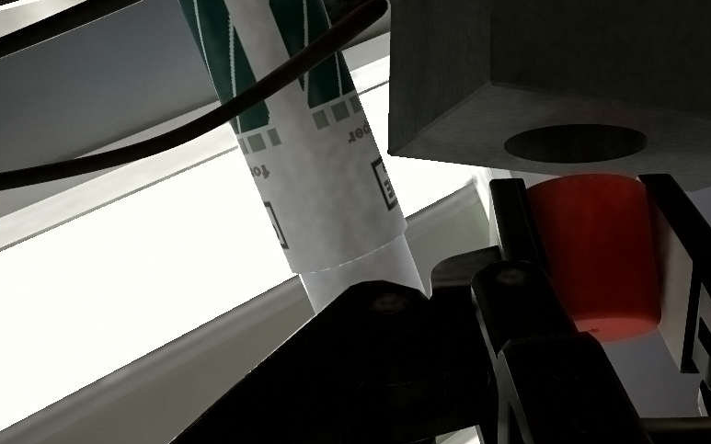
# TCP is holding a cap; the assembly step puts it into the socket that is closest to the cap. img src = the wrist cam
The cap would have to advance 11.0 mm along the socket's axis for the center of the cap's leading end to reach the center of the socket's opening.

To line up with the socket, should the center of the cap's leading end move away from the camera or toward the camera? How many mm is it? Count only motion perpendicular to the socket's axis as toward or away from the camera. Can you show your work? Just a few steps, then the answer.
Leading end at (579, 199), socket at (575, 145)
Gap along the axis ≈ 11.0 mm
Pushed straight in, it lands at (578, 145)
Its miss has a component of 0.1 px toward the camera
Scale that way ≈ 1.36 px/mm
Offset = 0.1 / 1.36 = 0.1 mm
Final answer: 0.1 mm away
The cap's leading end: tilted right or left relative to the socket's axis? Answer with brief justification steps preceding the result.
Leading end at (579, 199)
20 mm back along its center line: (590, 297)
If it were straight, that would be at (581, 300)
The difference has a component of 8.8 px right
At about 5.35 px/mm, that's 8.8 / 5.35 = 1.6 mm
Its tail end leans asin(1.6 / 20) = 5° that way, so its leading end points left
Final answer: left
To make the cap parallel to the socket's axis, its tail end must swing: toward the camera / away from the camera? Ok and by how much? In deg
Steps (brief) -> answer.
Leading end at (579, 199)
20 mm back along its center line: (590, 297)
If it were straight, that would be at (581, 300)
The difference has a component of 1.5 px toward the camera
At about 0.51 px/mm, that's 1.5 / 0.51 = 2.9 mm
Its tail end leans asin(2.9 / 20) = 8° that way, so its leading end points away from the camera
Final answer: 8° away
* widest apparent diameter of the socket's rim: 146 px
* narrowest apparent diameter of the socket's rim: 39 px
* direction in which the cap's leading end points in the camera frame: [-0.04, -0.94, 0.35]
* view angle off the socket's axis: 74°
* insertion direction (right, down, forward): [0.02, -0.98, 0.20]
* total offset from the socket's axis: 0.5 mm
